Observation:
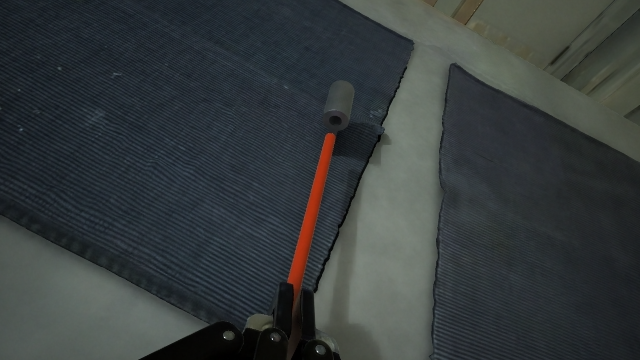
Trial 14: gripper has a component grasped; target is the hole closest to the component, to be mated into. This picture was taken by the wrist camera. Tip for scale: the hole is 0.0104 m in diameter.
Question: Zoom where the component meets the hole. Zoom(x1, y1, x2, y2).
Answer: zoom(290, 100, 390, 200)
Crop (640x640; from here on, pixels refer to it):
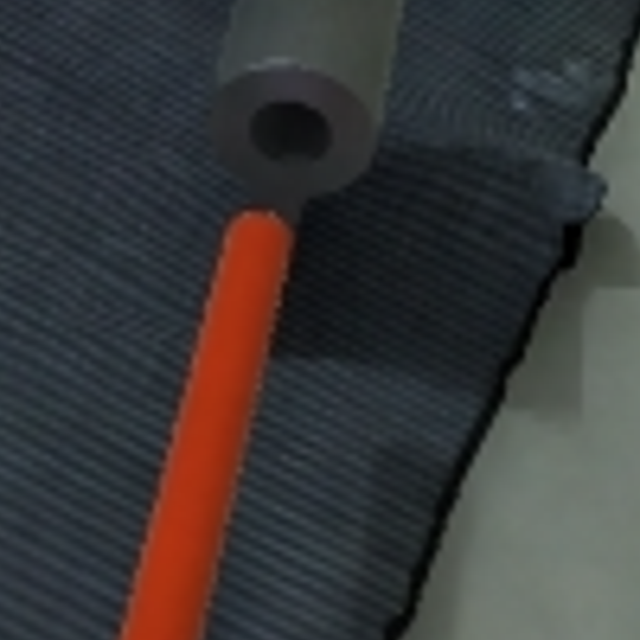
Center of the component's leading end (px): [260, 235]
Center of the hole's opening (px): [290, 133]
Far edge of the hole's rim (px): [283, 164]
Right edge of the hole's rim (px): [331, 142]
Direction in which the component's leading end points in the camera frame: [0.18, -0.74, 0.65]
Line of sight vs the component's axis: 42°
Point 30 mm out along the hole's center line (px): [252, 301]
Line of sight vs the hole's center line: 41°
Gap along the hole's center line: 13.8 mm
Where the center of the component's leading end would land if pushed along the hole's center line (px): [277, 161]
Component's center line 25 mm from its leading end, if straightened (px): [226, 383]
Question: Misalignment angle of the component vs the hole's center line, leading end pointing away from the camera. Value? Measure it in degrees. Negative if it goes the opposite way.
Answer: +1
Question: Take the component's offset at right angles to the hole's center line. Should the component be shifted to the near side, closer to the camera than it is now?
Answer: Yes
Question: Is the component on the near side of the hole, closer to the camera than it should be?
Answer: No
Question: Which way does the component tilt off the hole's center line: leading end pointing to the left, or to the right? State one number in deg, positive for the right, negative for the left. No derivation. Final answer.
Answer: +1
